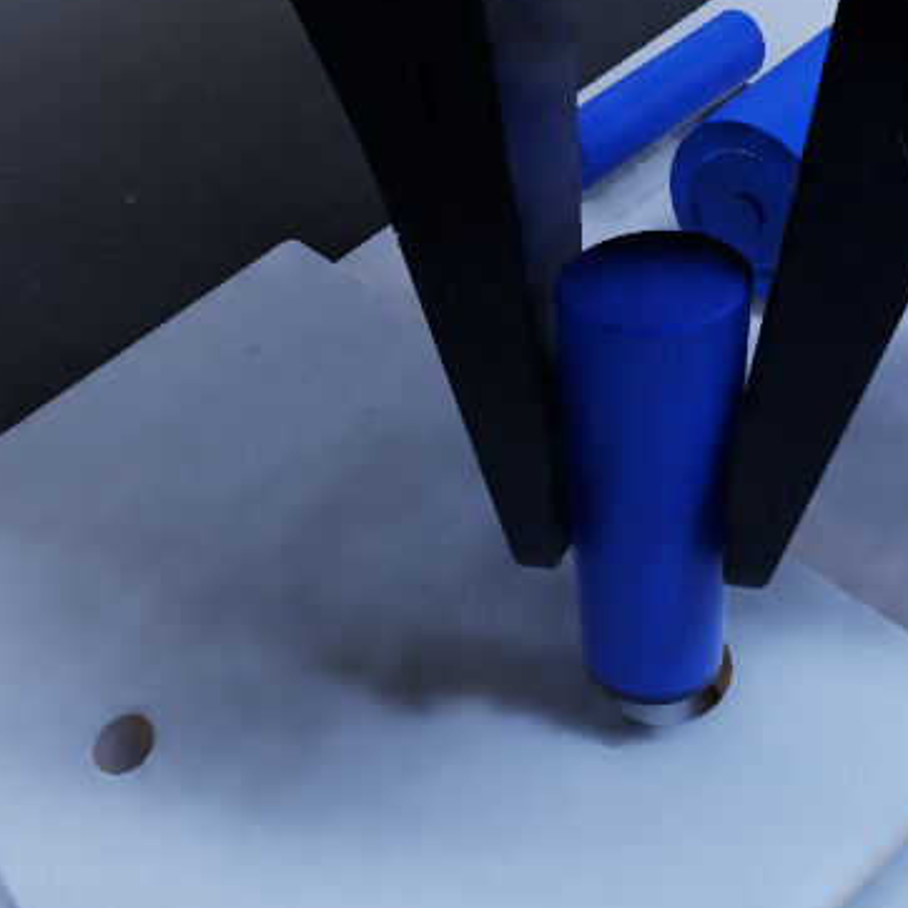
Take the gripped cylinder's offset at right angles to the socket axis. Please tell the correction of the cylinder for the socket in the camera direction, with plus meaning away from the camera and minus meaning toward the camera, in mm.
+3 mm
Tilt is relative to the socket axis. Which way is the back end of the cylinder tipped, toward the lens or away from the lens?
Away from the lens
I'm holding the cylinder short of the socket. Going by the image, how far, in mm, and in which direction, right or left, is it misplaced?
1 mm, left
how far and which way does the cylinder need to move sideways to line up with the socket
1 mm right
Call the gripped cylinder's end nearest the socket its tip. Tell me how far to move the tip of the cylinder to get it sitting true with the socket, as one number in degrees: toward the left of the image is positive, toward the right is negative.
-2°
